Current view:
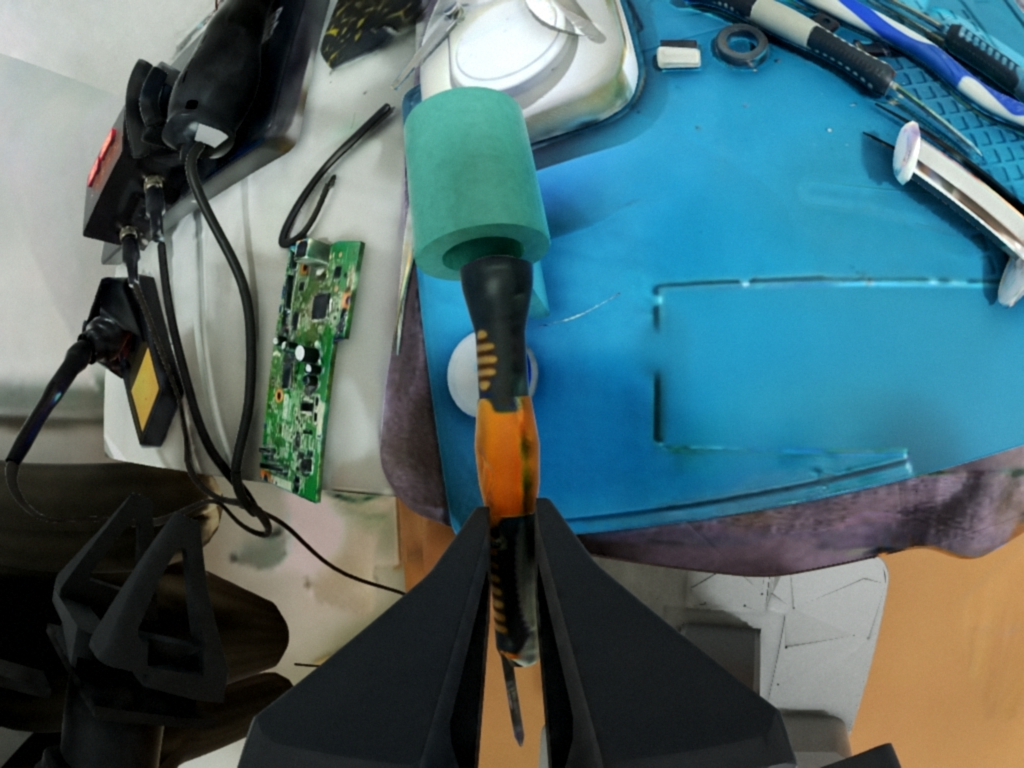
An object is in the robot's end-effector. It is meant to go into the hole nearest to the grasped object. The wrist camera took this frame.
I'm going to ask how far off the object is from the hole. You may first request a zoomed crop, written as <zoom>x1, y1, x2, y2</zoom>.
<zoom>290, 140, 660, 510</zoom>
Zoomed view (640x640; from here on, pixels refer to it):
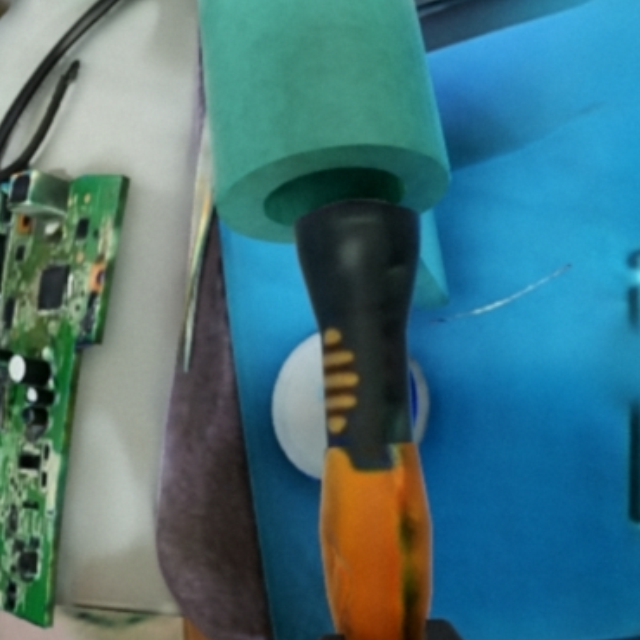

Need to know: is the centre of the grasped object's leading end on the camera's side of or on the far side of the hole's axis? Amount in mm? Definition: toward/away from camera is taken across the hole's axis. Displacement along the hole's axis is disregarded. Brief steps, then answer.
Leading end at (356, 209), hole at (334, 199)
Gap along the axis ≈ 2.7 mm
Pushed straight in, it lands at (353, 192)
Its miss has a component of 4.1 px towards the camera
Scale that way ≈ 2.82 px/mm
Offset = 4.1 / 2.82 = 1.5 mm
Answer: Camera's side, 1.5 mm

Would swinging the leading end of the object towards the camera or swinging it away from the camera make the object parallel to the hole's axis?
Away

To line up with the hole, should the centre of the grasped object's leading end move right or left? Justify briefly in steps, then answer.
Leading end at (356, 209), hole at (334, 199)
Gap along the axis ≈ 2.7 mm
Pushed straight in, it lands at (353, 192)
Its miss has a component of 20.1 px right
Scale that way ≈ 6.96 px/mm
Offset = 20.1 / 6.96 = 2.9 mm
Answer: Left

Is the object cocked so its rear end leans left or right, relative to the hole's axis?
Left

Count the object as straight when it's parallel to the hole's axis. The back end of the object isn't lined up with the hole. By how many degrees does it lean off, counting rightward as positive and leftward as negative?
-5°

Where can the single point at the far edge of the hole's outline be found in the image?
(339, 226)

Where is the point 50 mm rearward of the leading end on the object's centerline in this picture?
(378, 564)

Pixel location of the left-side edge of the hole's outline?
(262, 211)

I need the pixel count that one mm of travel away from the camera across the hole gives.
2.8

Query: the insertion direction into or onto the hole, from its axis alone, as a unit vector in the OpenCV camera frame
[-0.15, -0.98, 0.15]

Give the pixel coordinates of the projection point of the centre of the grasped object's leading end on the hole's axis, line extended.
(337, 216)

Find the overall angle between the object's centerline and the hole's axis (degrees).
8°
